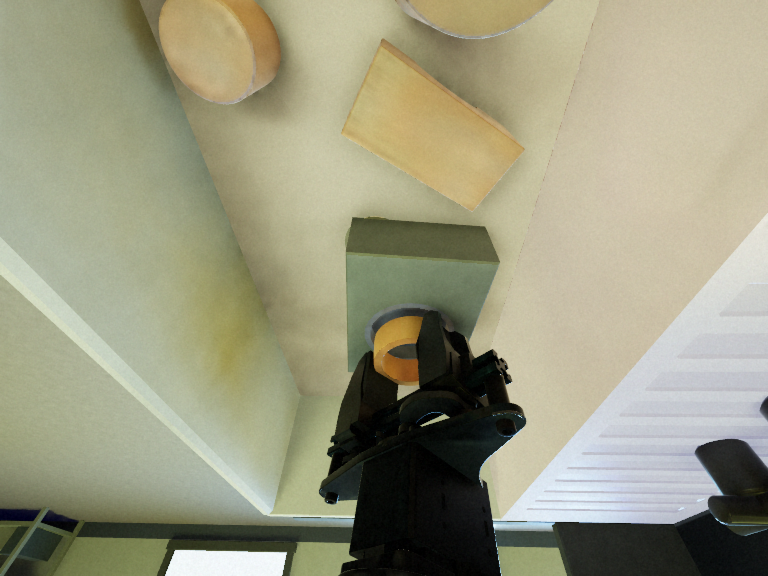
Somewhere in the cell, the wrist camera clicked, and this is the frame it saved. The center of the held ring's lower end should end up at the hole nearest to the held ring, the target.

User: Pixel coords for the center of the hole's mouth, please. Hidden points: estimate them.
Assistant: [409, 335]

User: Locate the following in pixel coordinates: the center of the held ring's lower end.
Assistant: [410, 341]

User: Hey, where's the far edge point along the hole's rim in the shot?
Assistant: [410, 358]

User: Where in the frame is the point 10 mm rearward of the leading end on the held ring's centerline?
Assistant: [411, 355]

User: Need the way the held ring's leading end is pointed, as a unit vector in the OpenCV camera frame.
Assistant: [0.01, -0.63, 0.78]

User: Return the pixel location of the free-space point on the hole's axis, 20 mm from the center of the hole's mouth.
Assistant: [410, 364]

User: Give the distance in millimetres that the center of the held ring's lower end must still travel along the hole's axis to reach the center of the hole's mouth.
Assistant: 2.6 mm

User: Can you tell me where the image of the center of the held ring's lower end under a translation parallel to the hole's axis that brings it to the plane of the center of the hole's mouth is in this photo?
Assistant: [409, 338]

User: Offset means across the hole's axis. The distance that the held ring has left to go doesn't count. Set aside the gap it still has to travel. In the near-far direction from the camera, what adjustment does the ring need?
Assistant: Move it nearer the camera.

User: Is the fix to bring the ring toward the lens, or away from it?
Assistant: Toward the lens, 2.6 mm.

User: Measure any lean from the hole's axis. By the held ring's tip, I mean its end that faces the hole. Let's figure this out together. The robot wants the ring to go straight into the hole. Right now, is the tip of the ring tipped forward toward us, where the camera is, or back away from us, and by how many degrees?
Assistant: Back away from us, 3 degrees.

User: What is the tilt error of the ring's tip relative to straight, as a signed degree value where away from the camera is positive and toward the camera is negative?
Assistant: +3°
